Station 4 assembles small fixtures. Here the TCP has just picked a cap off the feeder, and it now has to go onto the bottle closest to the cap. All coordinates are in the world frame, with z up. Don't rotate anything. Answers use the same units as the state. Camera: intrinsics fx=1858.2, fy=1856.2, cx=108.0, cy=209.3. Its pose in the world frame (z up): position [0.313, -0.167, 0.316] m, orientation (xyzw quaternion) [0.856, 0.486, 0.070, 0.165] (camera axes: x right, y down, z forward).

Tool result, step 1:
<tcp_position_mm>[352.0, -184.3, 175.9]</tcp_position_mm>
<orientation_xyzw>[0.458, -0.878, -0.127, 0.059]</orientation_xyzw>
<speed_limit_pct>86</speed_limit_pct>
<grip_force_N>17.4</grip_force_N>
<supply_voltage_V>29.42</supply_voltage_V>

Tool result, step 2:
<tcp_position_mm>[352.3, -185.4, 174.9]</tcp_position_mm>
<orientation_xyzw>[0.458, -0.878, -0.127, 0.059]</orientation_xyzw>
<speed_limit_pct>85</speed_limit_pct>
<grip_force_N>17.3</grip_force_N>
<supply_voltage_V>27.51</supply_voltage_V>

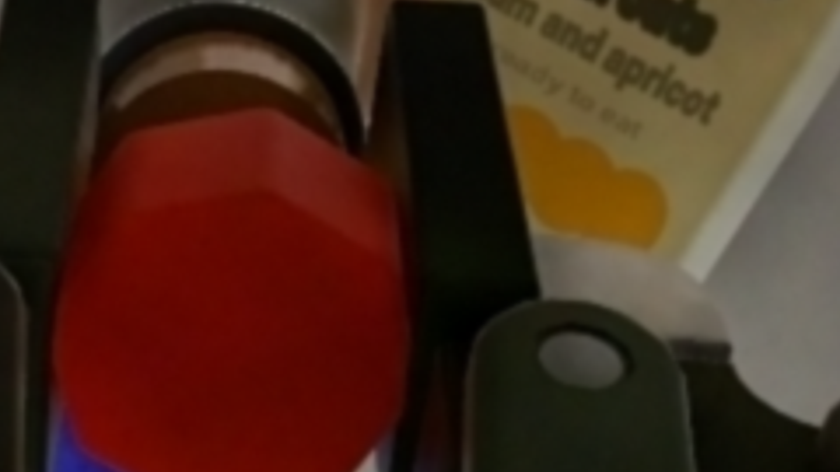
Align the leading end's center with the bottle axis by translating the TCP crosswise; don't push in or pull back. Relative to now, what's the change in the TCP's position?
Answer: [-1.0, -0.4, 0.0]

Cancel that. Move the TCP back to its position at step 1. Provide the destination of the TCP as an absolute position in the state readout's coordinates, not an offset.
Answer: [352.0, -184.3, 175.9]

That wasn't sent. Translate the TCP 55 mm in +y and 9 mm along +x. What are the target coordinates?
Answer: [361.3, -130.4, 174.9]
